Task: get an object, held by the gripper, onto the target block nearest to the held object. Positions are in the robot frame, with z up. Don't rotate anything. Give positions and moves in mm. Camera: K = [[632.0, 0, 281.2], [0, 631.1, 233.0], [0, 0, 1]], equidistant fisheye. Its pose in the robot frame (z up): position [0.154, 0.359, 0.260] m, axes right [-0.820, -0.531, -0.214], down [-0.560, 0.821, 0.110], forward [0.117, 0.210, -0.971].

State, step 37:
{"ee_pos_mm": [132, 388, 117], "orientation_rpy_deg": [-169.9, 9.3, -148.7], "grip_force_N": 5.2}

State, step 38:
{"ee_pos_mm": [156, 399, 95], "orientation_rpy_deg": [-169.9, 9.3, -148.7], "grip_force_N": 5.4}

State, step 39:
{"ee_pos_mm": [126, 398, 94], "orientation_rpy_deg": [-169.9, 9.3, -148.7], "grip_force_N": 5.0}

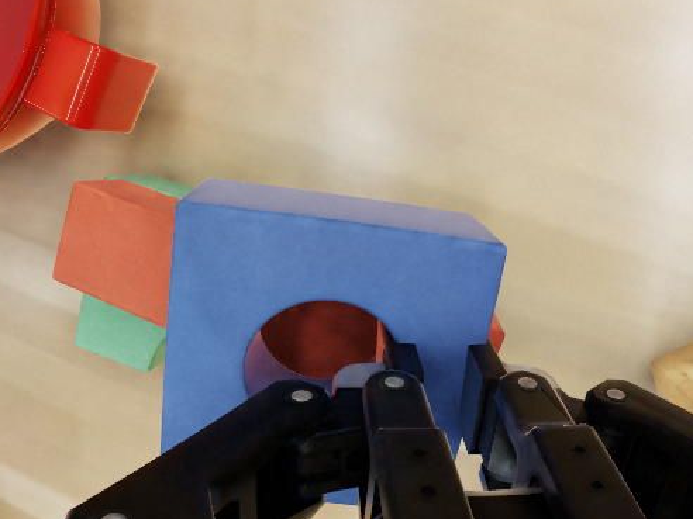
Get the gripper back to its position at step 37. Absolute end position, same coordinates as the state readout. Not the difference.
[132, 388, 117]

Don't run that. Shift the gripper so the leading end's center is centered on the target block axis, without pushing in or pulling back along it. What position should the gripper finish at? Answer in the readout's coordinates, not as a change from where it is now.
[144, 410, 94]
